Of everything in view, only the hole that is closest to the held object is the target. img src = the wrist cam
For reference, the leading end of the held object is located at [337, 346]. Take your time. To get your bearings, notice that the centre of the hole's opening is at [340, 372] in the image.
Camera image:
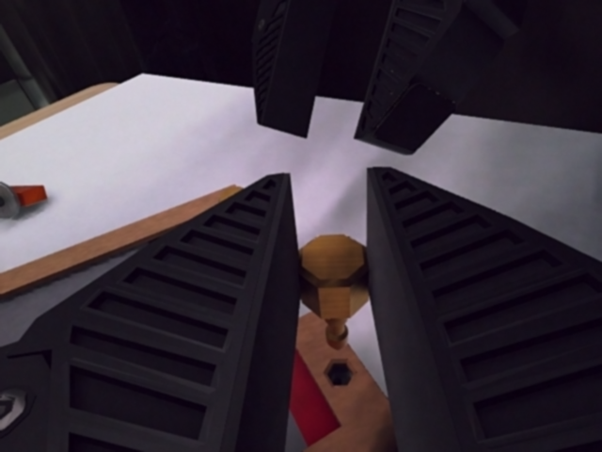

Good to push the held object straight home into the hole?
Yes. It's lined up and straight, so push it straight in.
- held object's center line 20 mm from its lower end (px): [335, 302]
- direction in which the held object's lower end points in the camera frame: [0.10, 0.74, 0.67]
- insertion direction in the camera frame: [0.12, 0.74, 0.66]
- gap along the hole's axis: 14.9 mm
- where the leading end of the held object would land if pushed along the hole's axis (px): [340, 372]
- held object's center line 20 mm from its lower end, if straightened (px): [333, 302]
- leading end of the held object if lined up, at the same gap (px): [337, 346]
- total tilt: 1°
